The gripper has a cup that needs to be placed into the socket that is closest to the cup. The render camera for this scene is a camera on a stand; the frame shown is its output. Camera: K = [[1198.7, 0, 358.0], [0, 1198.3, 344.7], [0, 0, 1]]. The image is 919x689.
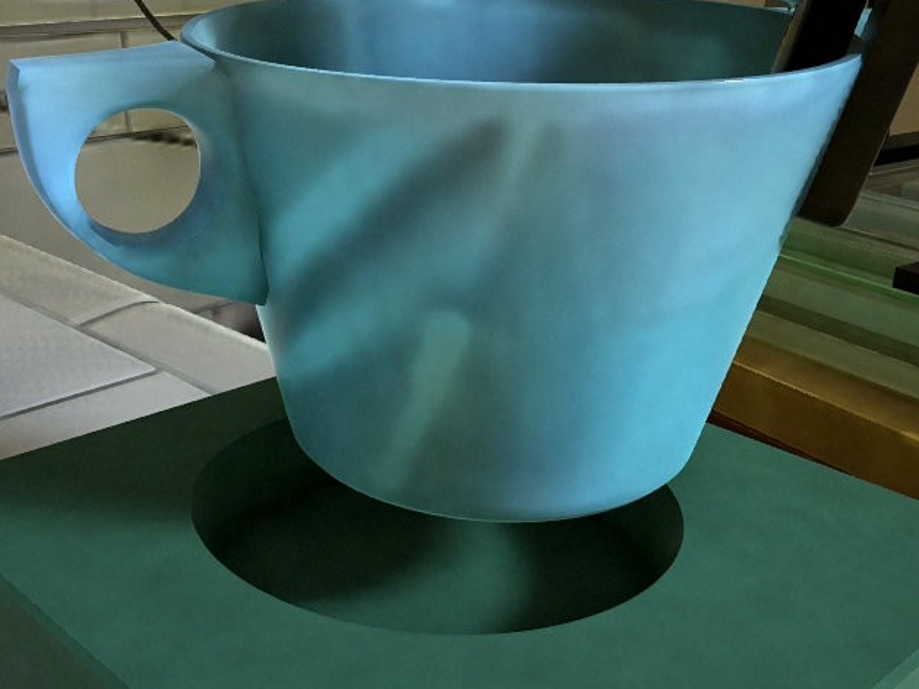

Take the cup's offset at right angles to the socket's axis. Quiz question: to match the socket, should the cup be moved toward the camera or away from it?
Toward it
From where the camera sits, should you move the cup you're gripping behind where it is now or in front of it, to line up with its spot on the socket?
In front
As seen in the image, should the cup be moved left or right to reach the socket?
Left
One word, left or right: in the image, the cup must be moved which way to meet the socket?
left
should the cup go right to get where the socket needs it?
no
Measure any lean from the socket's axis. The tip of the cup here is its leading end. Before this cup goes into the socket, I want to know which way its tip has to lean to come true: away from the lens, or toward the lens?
Toward the lens
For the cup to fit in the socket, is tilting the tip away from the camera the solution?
No
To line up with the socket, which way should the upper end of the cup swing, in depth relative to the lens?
Away from the lens
